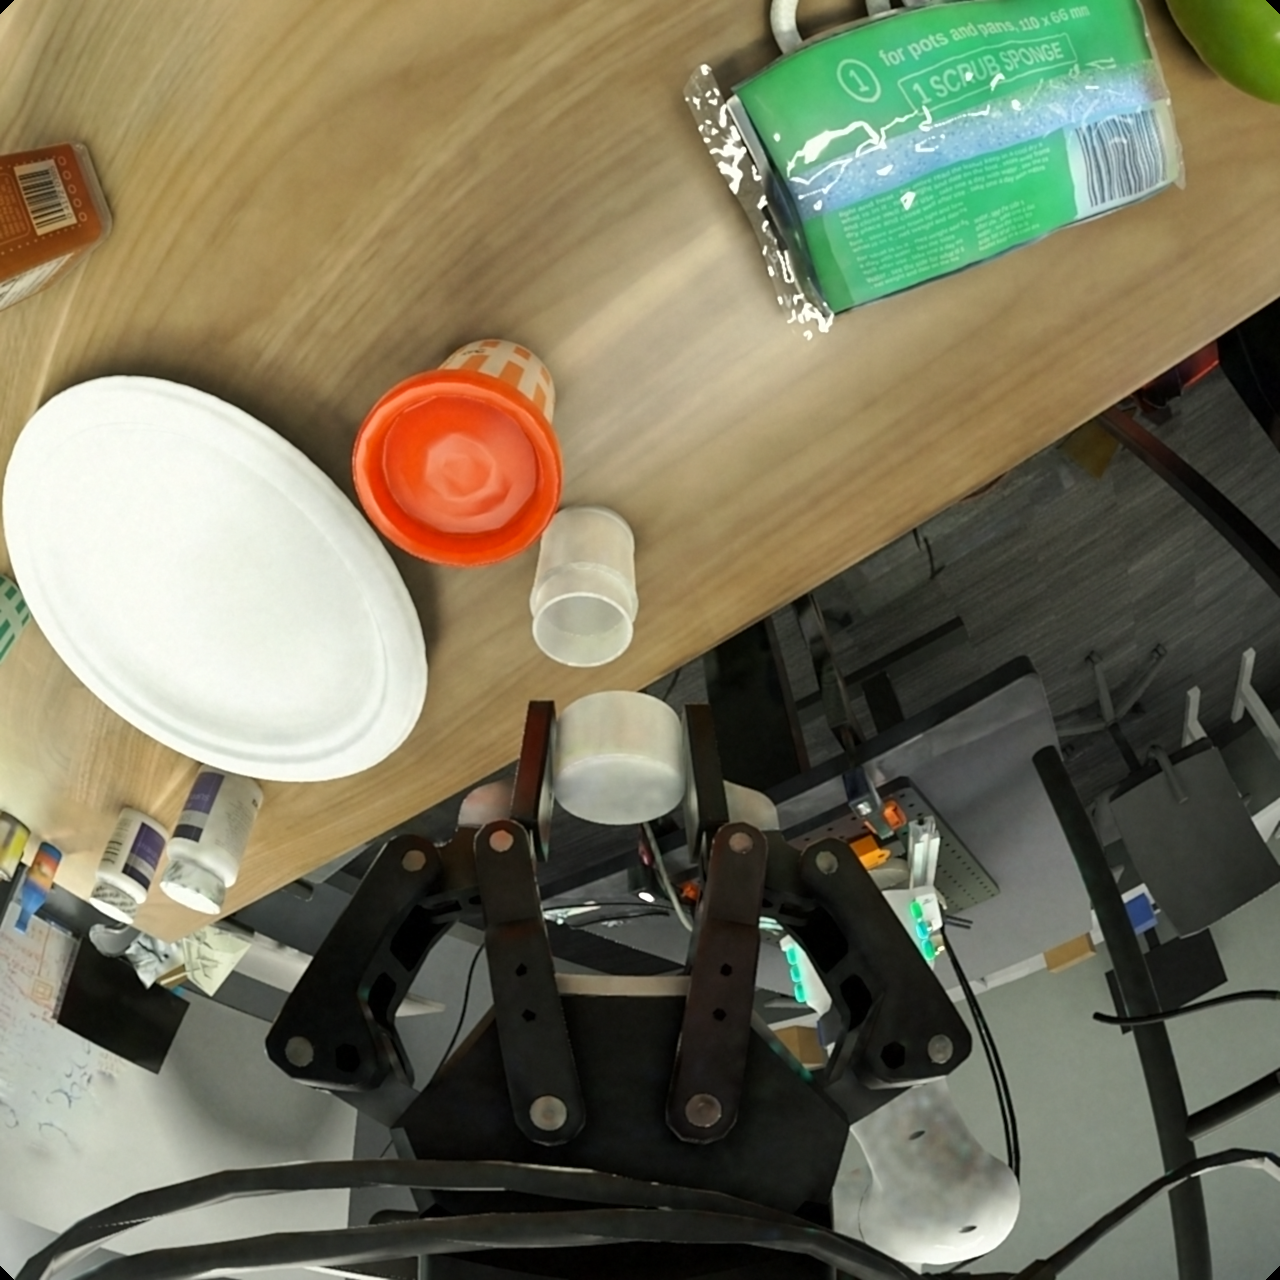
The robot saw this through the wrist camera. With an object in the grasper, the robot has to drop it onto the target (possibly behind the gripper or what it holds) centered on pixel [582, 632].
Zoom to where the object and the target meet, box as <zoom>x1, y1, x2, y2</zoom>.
<zoom>440, 520, 810, 890</zoom>
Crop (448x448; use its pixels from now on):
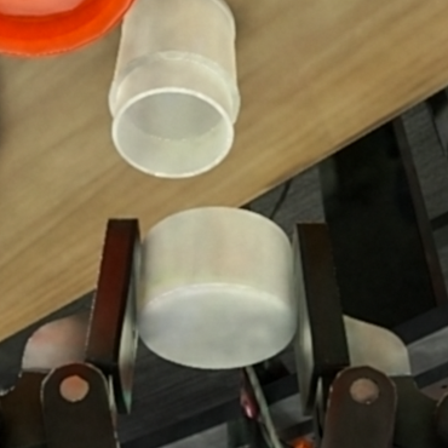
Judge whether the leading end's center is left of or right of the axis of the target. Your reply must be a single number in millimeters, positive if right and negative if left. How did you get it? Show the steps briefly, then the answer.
Leading end at (215, 255), target at (172, 135)
Gap along the axis ≈ 33.2 mm
Pushed straight on, it lands at (216, 149)
Its miss has a component of 44.3 px right
Scale that way ≈ 4.08 px/mm
Offset = 44.3 / 4.08 = 10.9 mm
Answer: 10.9
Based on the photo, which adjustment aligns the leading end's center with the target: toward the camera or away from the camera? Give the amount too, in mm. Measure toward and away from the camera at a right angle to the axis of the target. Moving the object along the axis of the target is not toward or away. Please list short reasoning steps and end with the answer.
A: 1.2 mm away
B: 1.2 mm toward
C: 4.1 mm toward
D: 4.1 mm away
Leading end at (215, 255), target at (172, 135)
Gap along the axis ≈ 33.2 mm
Pushed straight on, it lands at (216, 149)
Its miss has a component of 12.3 px away from the camera
Scale that way ≈ 2.99 px/mm
Offset = 12.3 / 2.99 = 4.1 mm
Answer: C
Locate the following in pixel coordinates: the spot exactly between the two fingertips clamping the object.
(216, 245)
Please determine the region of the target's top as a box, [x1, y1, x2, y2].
[112, 87, 233, 178]
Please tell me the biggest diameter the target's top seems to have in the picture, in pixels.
121 px
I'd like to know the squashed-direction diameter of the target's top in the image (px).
90 px
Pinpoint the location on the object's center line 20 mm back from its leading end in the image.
(216, 334)
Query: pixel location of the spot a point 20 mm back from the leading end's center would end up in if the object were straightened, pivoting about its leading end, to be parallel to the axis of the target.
(216, 333)
